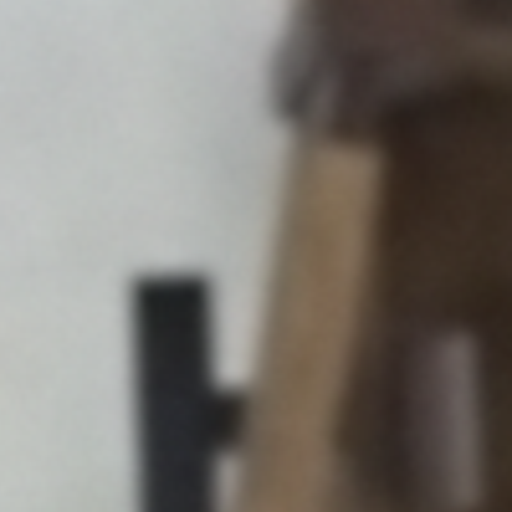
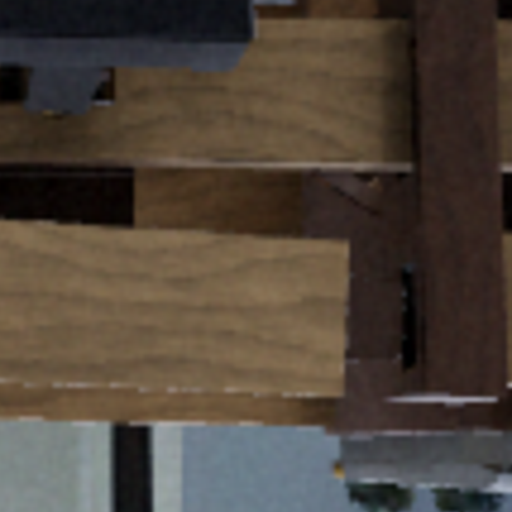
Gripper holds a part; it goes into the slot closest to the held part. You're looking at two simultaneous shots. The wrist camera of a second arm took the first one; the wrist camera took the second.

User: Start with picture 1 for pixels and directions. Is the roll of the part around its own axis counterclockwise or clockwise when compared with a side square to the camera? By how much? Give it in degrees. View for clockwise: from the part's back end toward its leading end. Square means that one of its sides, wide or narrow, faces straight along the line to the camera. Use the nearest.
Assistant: Unclear from this view: probably between 28° clockwise and 0°. I'd look again from closer, or from another side.
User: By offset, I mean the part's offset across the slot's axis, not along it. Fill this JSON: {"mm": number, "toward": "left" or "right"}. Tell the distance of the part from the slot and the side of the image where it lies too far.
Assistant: {"mm": 2.4, "toward": "left"}
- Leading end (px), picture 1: (346, 75)
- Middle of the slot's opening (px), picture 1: (362, 60)
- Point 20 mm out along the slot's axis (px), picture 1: (369, 205)
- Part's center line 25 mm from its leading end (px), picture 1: (316, 254)
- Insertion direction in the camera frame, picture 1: [-0.05, -0.99, -0.09]
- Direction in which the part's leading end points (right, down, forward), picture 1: [0.17, -0.98, -0.08]
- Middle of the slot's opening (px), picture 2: (407, 317)
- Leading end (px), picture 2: (398, 321)
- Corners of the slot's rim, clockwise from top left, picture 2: (400, 270), (412, 266), (414, 366), (403, 368)
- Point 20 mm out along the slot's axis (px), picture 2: (270, 314)
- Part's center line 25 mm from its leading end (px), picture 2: (236, 312)
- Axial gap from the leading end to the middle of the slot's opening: 2.1 mm
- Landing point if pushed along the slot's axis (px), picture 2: (412, 321)
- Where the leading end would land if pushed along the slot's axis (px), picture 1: (345, 60)
